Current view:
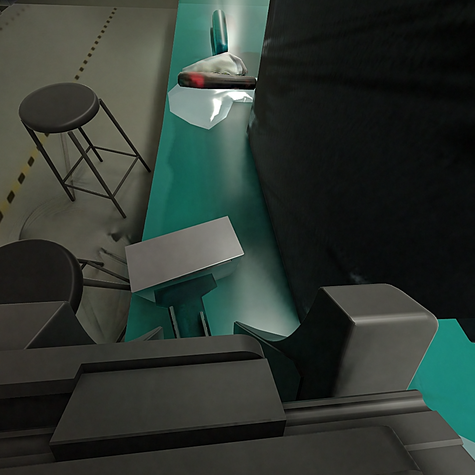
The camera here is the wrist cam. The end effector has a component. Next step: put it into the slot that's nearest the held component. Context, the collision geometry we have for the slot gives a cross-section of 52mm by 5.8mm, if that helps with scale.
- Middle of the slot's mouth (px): (203, 270)
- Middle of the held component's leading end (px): (183, 281)
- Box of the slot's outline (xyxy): [172, 259, 232, 281]
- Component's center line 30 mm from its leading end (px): (193, 321)
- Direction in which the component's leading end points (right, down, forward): [-0.32, -0.79, 0.52]
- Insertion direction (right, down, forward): [-0.33, -0.82, 0.46]
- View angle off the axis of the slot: 78°
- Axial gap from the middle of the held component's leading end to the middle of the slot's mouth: 3 mm
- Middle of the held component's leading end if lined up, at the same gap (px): (204, 274)
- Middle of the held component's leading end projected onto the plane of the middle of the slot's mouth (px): (182, 276)

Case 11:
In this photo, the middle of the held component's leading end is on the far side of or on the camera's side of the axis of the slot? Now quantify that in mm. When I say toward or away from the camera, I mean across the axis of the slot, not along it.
Unclear from this view: probably between 8 mm to the camera's side and 8 mm to the far side. A closer look or another angle would help.

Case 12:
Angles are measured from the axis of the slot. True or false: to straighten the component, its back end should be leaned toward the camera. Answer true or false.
false

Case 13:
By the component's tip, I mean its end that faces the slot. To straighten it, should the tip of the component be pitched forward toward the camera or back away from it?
The tip should be pitched forward toward the camera.
